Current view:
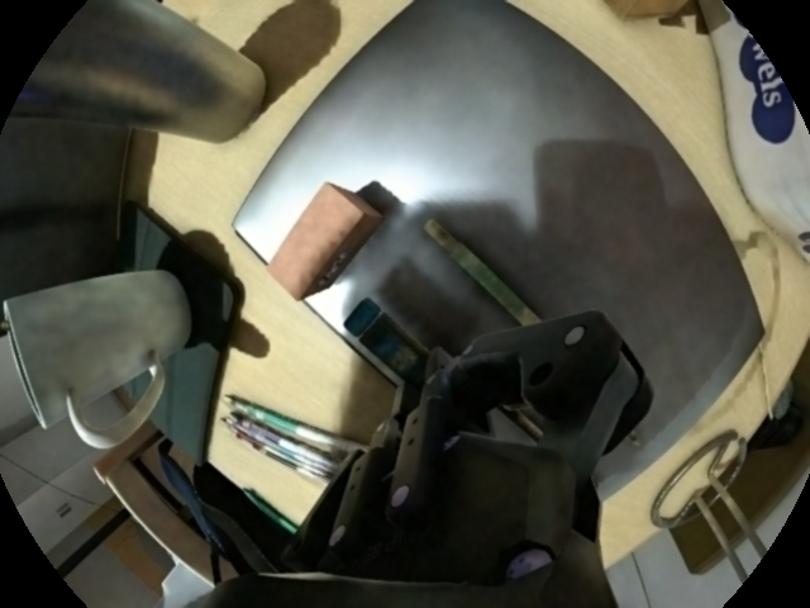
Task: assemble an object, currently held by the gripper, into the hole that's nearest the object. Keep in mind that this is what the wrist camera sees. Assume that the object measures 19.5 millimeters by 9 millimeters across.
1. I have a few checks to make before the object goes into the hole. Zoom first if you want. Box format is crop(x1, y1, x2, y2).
crop(260, 180, 480, 400)
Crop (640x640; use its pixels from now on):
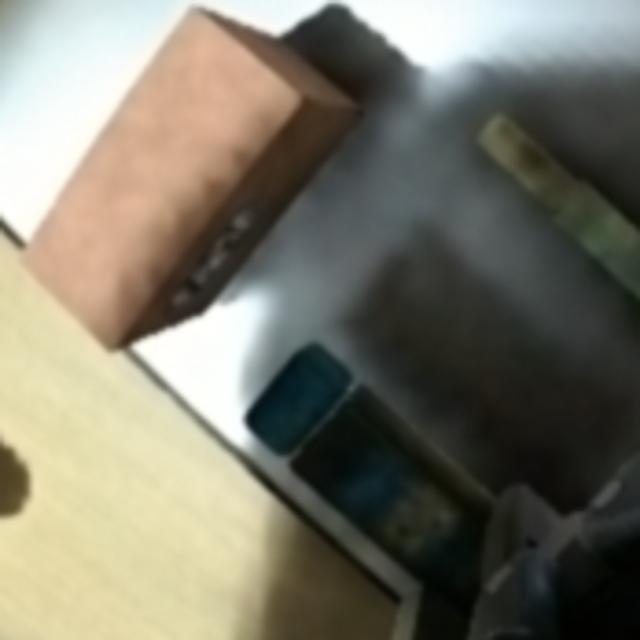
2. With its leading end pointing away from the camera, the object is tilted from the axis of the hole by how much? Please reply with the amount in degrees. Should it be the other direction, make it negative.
-0.9
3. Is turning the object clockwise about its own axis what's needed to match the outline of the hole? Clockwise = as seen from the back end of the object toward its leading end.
yes
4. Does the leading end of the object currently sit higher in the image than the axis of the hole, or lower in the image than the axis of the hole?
lower
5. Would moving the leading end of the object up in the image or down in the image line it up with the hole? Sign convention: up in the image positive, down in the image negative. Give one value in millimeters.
8.8
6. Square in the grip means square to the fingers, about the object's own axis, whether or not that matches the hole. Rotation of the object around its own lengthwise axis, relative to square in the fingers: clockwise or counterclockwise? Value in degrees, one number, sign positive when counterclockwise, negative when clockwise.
9.6
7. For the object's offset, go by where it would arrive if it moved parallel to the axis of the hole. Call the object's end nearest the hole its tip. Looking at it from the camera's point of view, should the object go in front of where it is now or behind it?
front
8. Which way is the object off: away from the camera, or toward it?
away
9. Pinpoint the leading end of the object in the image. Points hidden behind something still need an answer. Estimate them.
(274, 378)
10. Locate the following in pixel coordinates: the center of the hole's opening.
(216, 255)
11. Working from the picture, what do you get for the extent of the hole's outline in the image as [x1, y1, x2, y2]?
[168, 206, 264, 306]
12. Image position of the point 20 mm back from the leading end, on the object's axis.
(360, 456)
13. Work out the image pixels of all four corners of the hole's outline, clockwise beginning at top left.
(242, 209), (264, 206), (194, 296), (168, 306)
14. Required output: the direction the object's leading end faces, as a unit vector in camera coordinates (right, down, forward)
[-0.74, -0.67, -0.03]
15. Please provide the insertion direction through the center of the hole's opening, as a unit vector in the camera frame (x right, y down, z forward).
[-0.74, -0.67, -0.01]
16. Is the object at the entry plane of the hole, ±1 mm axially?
no
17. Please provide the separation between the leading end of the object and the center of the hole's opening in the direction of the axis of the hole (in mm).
20.4
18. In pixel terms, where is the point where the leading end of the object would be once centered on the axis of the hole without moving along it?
(306, 336)
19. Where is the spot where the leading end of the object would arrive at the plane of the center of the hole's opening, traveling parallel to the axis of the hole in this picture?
(190, 300)
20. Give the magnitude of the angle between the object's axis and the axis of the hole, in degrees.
0.9
